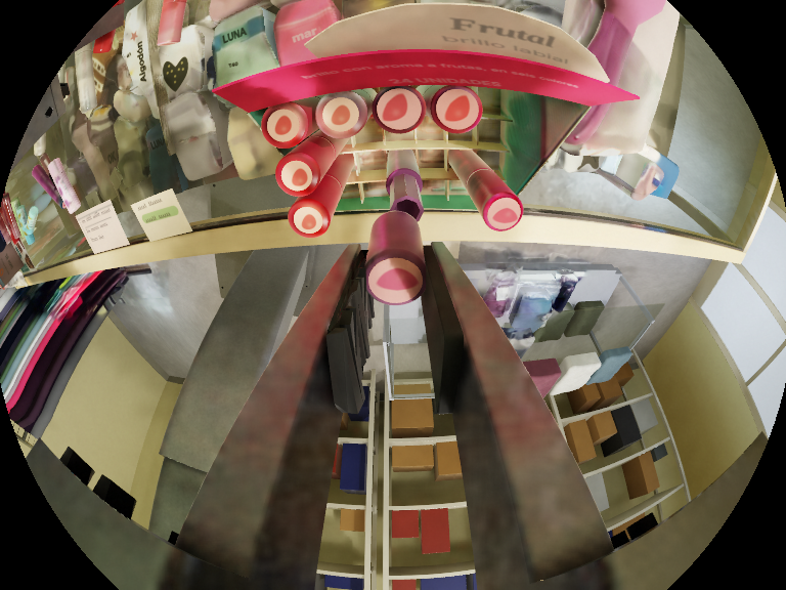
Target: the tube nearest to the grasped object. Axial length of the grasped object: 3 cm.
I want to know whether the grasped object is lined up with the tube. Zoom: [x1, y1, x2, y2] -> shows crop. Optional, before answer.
[320, 160, 490, 330]
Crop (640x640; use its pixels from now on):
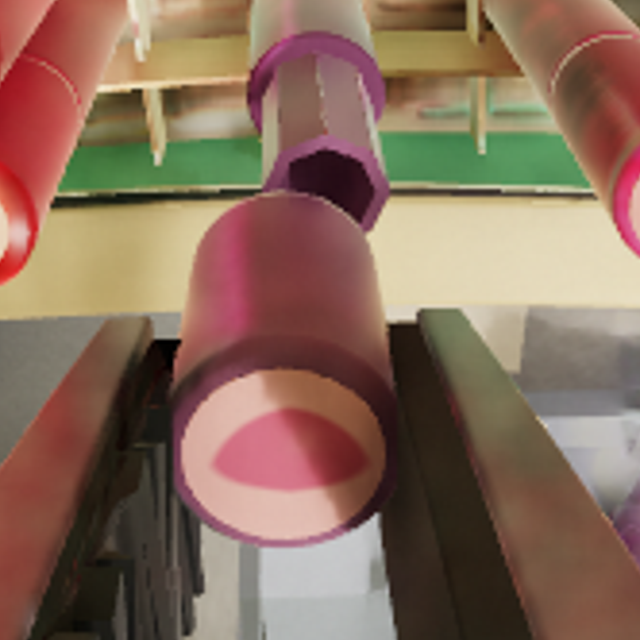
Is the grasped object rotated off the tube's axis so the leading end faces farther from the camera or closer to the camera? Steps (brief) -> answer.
If it were straight, the grasped object would be seen about 30° from end-on
It's seen about 24° from end-on
Its back end leans 30 - 24 = 6° closer to the camera, so its leading end points farther from the camera
Answer: farther
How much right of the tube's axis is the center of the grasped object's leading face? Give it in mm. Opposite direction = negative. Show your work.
Leading end at [284, 275], tube at [326, 192]
Gap along the axis ≈ 11.8 mm
Pushed straight on, it lands at [282, 217]
Its miss has a component of 44.9 px left
Scale that way ≈ 9.93 px/mm
Offset = 44.9 / 9.93 = 4.5 mm
Answer: -4.5
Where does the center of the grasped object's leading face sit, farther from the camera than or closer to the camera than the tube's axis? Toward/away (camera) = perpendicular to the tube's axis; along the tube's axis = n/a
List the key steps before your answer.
Leading end at [284, 275], tube at [326, 192]
Gap along the axis ≈ 11.8 mm
Pushed straight on, it lands at [282, 217]
Its miss has a component of 22.5 px farther from the camera
Scale that way ≈ 8.76 px/mm
Offset = 22.5 / 8.76 = 2.6 mm
Answer: farther
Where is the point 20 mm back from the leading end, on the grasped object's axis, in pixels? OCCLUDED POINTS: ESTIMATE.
[283, 383]
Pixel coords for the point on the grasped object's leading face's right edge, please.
[376, 271]
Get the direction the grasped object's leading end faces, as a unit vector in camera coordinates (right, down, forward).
[0.01, -0.60, 0.80]
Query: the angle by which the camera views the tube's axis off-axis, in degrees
26
